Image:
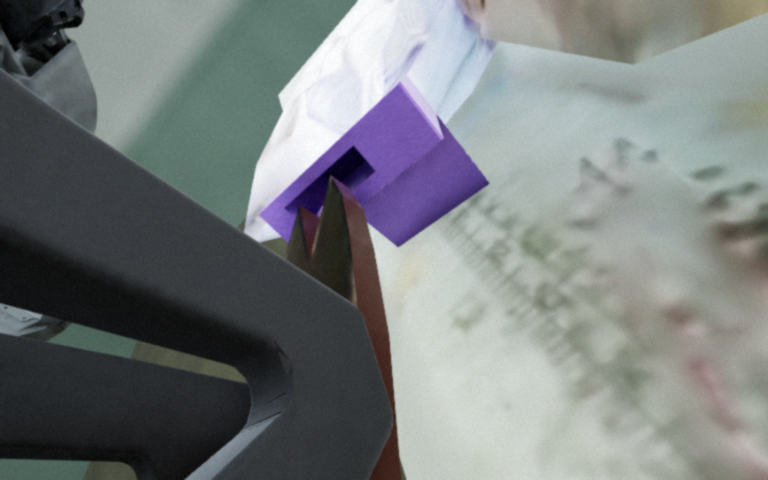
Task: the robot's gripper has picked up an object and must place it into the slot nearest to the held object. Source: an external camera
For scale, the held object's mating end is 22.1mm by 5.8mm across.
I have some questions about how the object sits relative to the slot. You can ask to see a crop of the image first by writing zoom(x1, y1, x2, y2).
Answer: zoom(240, 130, 450, 340)
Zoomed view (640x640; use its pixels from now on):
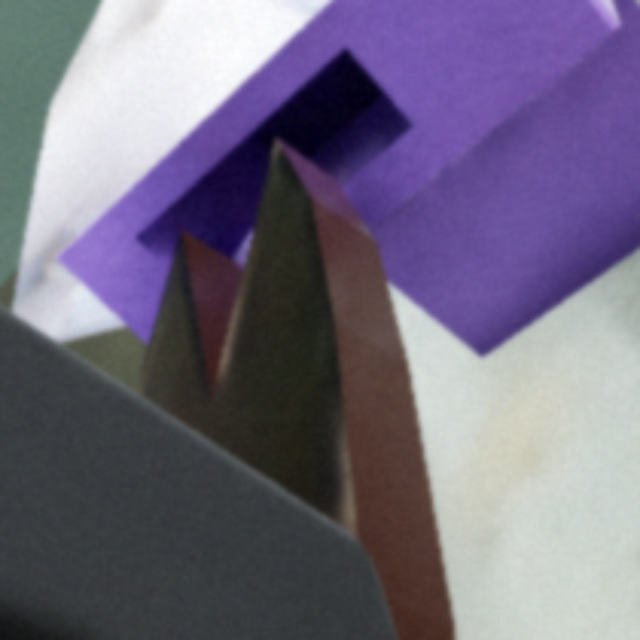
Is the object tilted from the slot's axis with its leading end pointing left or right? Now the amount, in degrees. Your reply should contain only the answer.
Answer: left, 11 deg
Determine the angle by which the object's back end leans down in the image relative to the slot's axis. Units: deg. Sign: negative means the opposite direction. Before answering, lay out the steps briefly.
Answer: Leading end at (258, 202)
20 mm back along its center line: (252, 408)
If it were straight, that would be at (173, 321)
The difference has a component of 95.9 px down in the image
At about 14.61 px/mm, that's 95.9 / 14.61 = 6.6 mm
Its back end leans asin(6.6 / 20) = 19° that way, so its leading end points up in the image
Answer: 19
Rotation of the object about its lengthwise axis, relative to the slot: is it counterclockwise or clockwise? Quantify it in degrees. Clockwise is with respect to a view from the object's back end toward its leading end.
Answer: counterclockwise, 3 deg
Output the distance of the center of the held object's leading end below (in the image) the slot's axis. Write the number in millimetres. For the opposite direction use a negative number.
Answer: 0.2
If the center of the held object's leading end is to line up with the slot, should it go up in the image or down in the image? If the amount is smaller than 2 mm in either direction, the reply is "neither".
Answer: neither
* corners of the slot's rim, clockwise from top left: (134, 237), (345, 47), (413, 125), (201, 303)
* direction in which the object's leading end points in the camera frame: [-0.10, -0.73, 0.68]
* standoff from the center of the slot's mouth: 3.5 mm
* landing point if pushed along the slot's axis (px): (270, 186)
